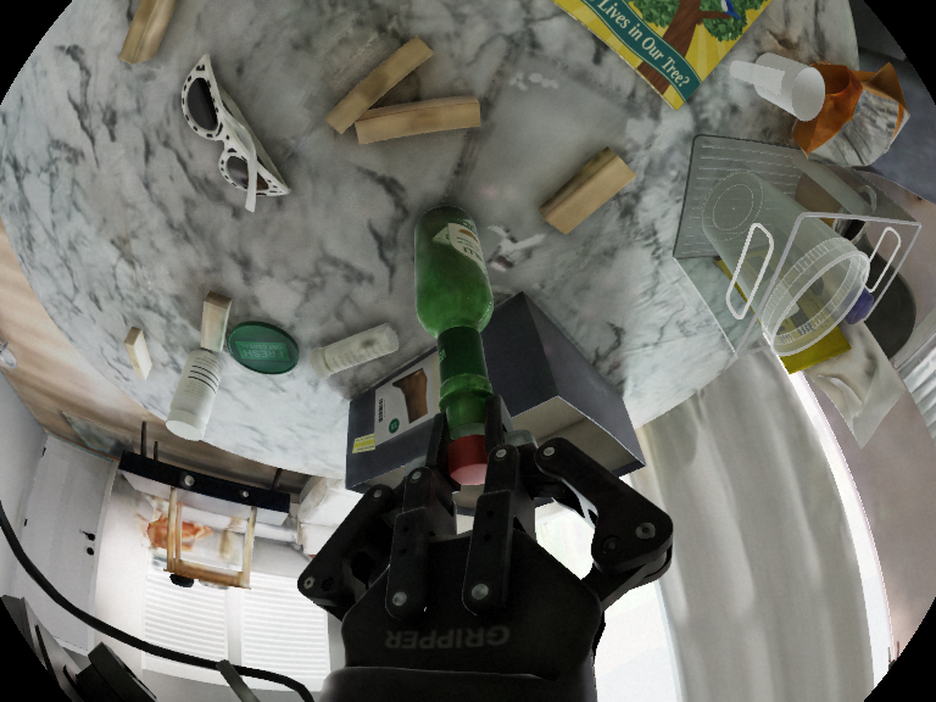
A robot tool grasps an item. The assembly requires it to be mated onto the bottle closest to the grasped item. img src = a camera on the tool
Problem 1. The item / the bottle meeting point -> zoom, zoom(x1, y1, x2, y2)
zoom(420, 370, 550, 500)
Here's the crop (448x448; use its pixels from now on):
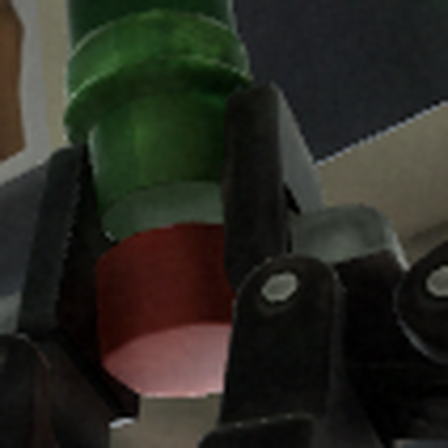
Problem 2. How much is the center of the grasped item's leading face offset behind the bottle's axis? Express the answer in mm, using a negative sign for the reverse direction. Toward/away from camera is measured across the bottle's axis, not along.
+0.7
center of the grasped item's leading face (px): (184, 264)
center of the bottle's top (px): (175, 216)
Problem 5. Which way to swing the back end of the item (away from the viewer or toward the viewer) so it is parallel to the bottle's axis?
away
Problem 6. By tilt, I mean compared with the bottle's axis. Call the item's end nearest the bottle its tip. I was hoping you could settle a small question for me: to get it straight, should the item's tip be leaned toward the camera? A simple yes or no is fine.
Yes
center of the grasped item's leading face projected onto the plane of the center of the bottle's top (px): (177, 218)
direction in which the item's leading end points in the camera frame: [-0.09, -0.72, 0.69]
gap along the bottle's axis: 7.0 mm
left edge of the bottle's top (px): (99, 225)
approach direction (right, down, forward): [-0.11, -0.77, 0.62]
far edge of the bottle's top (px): (179, 247)
